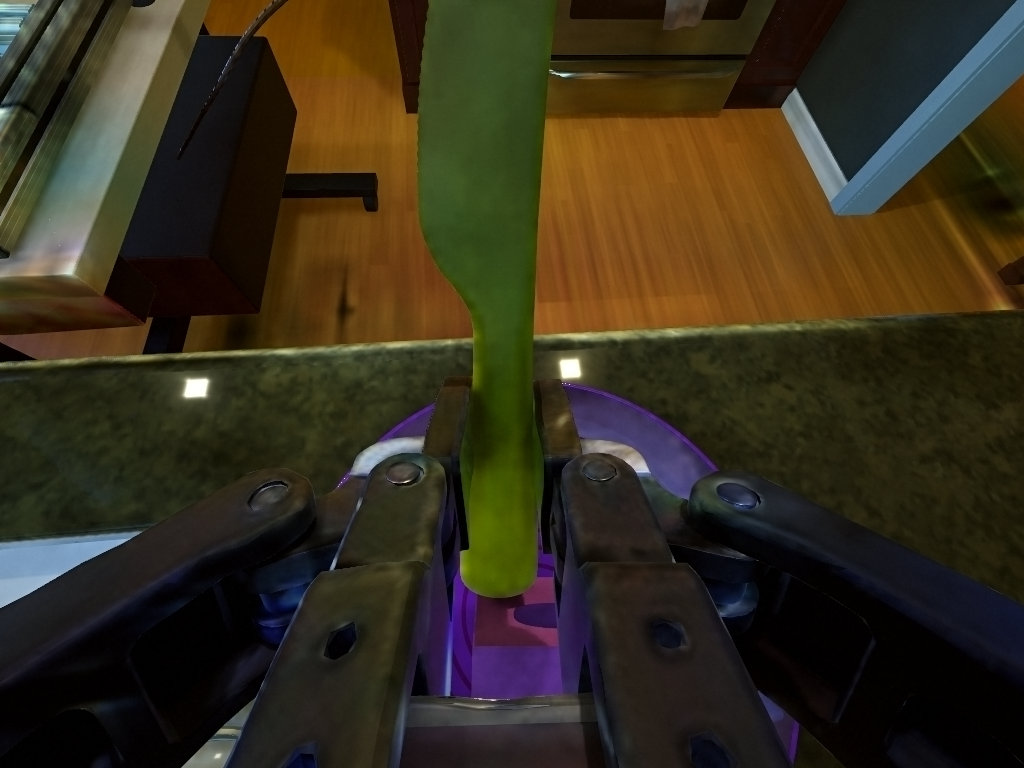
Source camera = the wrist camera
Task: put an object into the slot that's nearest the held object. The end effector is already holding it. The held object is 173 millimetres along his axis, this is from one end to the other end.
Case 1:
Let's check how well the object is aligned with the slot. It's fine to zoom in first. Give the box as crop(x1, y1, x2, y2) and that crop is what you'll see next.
crop(350, 280, 760, 690)
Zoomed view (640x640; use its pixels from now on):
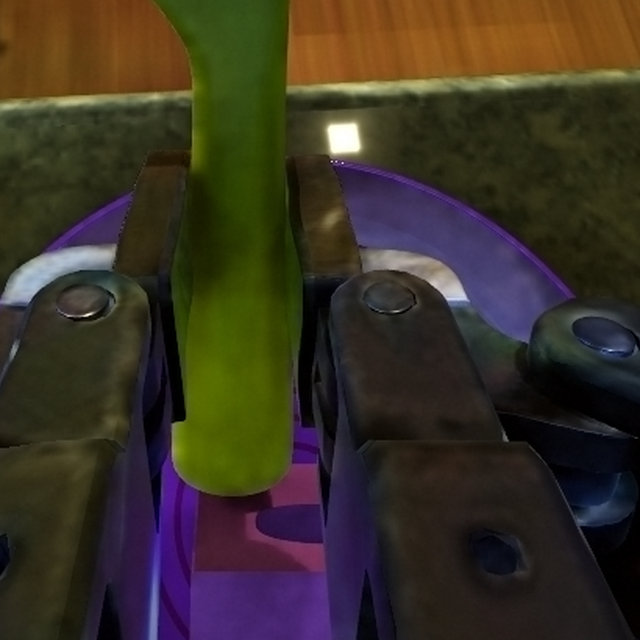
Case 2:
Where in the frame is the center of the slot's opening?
(320, 523)
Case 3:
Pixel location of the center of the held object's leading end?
(232, 489)
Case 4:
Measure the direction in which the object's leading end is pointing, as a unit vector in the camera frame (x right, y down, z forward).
[-0.03, 0.88, 0.48]
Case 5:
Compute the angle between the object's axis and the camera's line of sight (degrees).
35.1
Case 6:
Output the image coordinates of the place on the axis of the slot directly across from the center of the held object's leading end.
(321, 503)
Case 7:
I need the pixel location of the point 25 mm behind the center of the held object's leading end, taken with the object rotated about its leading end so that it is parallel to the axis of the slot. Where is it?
(235, 371)
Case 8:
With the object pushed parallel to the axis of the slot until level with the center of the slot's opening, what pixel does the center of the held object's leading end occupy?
(231, 508)
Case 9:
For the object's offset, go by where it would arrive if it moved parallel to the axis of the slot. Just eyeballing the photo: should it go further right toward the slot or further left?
It should go further right.
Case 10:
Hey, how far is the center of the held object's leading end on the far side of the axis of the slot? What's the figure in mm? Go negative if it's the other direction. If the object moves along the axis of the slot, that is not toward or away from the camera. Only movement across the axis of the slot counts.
2
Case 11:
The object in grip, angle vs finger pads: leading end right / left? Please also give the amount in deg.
1.7° left
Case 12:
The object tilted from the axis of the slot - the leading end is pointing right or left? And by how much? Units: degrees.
1.3° left
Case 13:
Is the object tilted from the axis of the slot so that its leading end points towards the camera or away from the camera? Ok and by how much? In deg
20.2° away
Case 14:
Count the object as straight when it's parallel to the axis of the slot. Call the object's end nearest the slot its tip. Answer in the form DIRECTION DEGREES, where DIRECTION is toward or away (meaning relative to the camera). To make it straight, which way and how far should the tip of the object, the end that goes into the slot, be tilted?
toward 20.2
